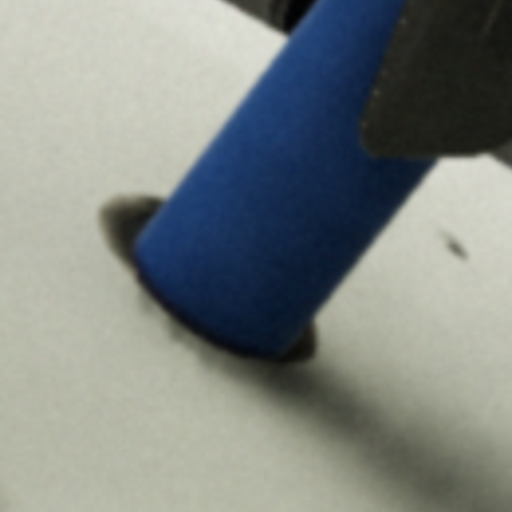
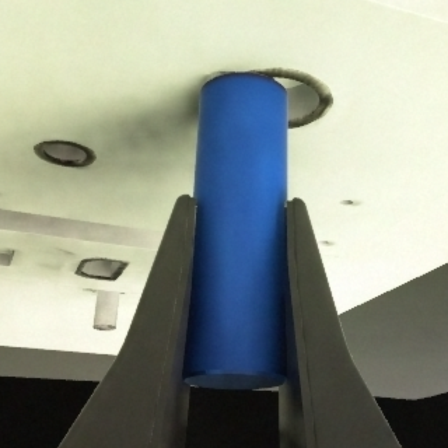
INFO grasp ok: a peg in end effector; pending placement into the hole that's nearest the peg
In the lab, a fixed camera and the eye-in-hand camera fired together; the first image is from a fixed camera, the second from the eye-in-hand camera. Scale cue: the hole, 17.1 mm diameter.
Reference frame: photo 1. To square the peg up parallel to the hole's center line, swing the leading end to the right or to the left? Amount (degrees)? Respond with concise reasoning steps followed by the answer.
Leading end at (208, 300)
20 mm back along its center line: (348, 120)
If it were straight, that would be at (347, 119)
The difference has a component of 1.5 px to the right
At about 12.35 px/mm, that's 1.5 / 12.35 = 0.1 mm
Its tail end leans asin(0.1 / 20) = 0° that way
So: 0°

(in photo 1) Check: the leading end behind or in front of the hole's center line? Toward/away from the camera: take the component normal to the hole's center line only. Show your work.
Photo 1: leading end at (208, 300), hole at (214, 277)
Photo 2: leading end at (244, 93), hole at (273, 102)
Let g be the gap along the axis, d the offset away from photo 1's camera, and s the offset to the right in photo 1
s ≈ 0.8 mm
In photo 1 it looks -1.9 mm out along the axis: 0.92 g + 0.39 d = -1.9
In photo 2 it looks -5.2 mm across the axis (right is positive): 0.68 d - 0.73 s = -5.2
Solving: g = 0.8 mm, d = -6.8 mm
So: In front

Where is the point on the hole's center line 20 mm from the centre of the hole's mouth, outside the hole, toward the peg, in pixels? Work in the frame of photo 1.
(347, 102)

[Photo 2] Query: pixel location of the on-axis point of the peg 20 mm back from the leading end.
(240, 197)

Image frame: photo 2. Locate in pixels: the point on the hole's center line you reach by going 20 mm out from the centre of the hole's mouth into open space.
(272, 203)

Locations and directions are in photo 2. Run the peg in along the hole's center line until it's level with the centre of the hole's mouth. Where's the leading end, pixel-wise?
(244, 89)

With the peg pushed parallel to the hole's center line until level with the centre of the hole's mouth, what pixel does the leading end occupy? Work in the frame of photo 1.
(203, 307)
